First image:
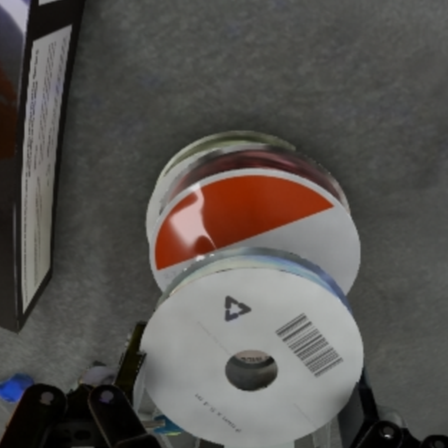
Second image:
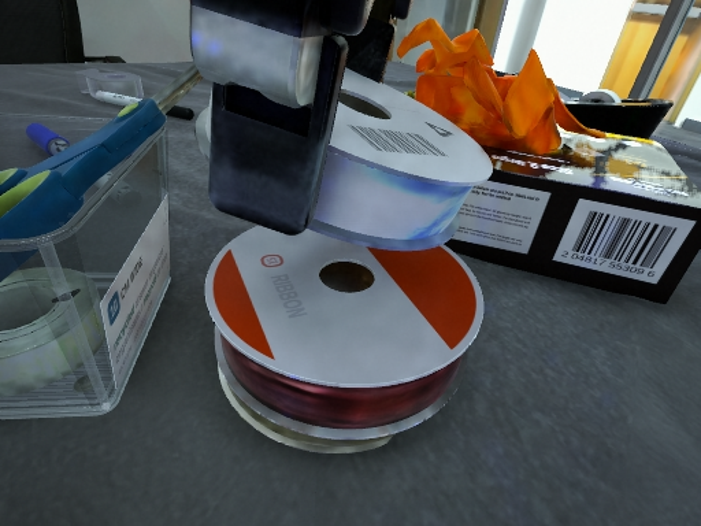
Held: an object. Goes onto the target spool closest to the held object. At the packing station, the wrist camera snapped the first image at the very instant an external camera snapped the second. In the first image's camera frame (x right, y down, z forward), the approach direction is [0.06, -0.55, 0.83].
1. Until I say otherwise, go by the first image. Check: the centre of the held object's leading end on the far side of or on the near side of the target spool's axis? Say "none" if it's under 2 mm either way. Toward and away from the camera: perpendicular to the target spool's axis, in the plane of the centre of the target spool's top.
far side
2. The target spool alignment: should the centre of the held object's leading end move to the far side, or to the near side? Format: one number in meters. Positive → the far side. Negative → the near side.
-0.0063
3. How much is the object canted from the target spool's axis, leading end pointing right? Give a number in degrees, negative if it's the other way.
-1
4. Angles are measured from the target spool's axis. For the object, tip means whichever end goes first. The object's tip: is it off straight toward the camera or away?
Away, by 16°.
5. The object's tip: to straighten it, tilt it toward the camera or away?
Toward, by 16°.
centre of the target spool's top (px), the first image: [254, 265]
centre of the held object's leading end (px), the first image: [252, 342]
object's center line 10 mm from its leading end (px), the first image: [252, 356]
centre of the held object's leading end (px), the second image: [336, 165]
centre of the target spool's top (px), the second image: [347, 273]
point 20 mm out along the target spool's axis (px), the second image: [351, 226]
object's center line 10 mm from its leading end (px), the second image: [348, 135]
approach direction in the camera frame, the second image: [-0.08, 0.82, 0.57]
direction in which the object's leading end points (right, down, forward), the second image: [-0.36, 0.75, 0.55]
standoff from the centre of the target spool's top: 0.0408 m
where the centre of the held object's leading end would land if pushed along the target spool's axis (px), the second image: [329, 272]
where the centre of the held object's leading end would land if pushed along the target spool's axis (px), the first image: [254, 276]
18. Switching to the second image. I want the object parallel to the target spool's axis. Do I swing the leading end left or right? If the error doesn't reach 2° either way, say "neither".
right
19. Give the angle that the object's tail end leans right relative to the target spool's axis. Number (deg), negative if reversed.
16
